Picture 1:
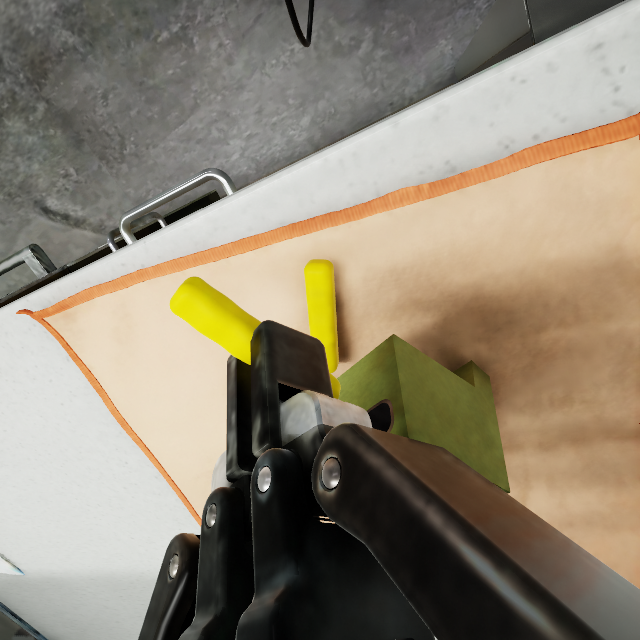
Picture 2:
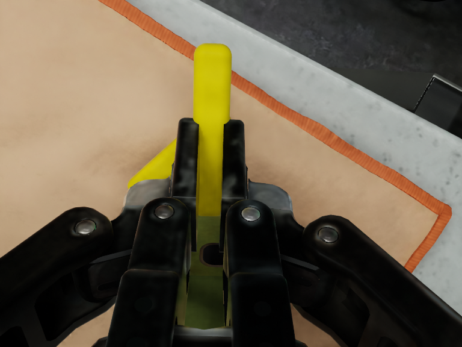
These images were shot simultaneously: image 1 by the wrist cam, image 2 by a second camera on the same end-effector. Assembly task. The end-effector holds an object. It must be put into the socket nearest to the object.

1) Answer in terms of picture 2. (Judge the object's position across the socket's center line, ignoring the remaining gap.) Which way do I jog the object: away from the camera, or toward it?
toward
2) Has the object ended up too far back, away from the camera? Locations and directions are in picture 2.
Yes
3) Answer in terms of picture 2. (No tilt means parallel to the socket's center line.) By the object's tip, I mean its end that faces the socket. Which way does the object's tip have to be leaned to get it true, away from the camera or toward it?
Away
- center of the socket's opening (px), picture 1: (376, 422)
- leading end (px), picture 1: (332, 400)
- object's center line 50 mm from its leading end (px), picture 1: (193, 300)
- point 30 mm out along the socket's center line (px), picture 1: (296, 380)
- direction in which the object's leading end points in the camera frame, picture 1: [0.77, 0.59, 0.24]
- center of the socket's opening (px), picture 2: (220, 254)
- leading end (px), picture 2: (209, 213)
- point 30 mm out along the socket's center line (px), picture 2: (223, 177)
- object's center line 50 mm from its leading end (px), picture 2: (212, 60)
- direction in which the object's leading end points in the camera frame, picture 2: [-0.04, 0.95, 0.32]
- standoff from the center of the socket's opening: 14 mm
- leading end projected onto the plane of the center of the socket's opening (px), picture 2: (208, 246)
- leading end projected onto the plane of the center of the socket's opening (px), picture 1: (365, 417)
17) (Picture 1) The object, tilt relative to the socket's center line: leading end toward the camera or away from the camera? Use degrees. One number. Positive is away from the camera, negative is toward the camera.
-7.4
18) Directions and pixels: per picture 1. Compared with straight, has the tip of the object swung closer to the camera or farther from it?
closer
